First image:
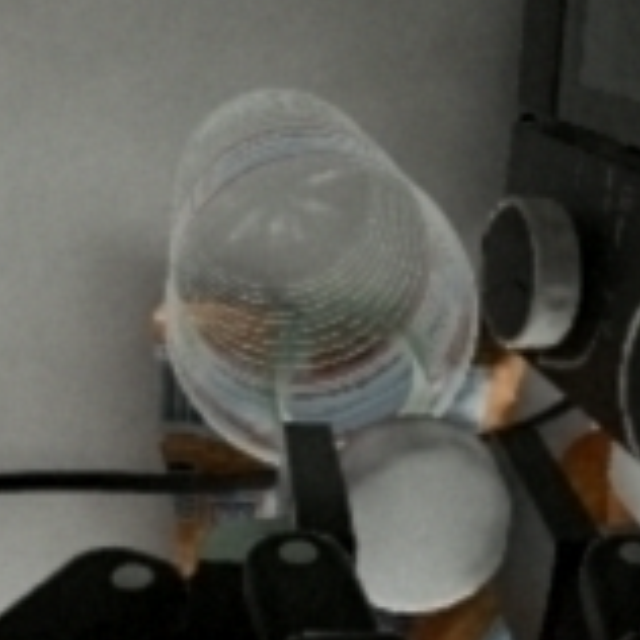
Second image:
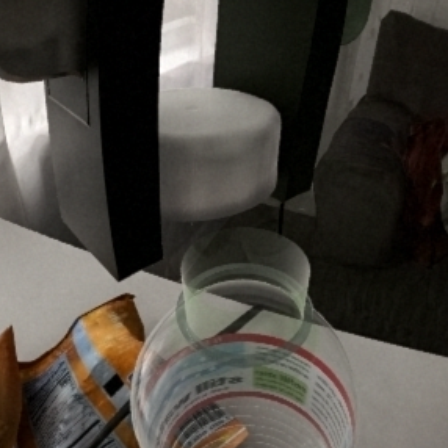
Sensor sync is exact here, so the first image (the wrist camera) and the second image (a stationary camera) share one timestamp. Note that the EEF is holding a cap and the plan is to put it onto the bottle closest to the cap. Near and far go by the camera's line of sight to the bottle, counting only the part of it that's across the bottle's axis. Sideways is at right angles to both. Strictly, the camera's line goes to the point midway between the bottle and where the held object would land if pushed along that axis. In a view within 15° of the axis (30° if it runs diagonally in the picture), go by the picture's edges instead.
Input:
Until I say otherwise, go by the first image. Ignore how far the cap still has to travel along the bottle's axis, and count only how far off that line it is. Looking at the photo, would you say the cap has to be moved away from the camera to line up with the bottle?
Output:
No

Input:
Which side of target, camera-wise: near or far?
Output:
Far.

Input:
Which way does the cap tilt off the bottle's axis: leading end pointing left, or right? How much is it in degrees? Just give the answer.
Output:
1 degree right
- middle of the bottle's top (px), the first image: (347,383)
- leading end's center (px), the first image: (409,498)
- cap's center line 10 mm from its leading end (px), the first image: (420,531)
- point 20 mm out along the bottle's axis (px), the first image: (365,431)
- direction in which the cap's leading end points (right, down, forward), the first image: [0.00, -0.34, 0.94]
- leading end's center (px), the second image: (192,175)
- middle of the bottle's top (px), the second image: (244,306)
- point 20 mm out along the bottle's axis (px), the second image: (246,224)
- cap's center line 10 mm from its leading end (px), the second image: (192,115)
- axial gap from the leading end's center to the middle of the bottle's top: 2.9 cm
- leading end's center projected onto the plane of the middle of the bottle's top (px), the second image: (200,303)
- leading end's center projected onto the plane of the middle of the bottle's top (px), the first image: (379,420)

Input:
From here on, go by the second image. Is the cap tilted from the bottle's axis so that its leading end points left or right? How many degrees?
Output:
0 degrees
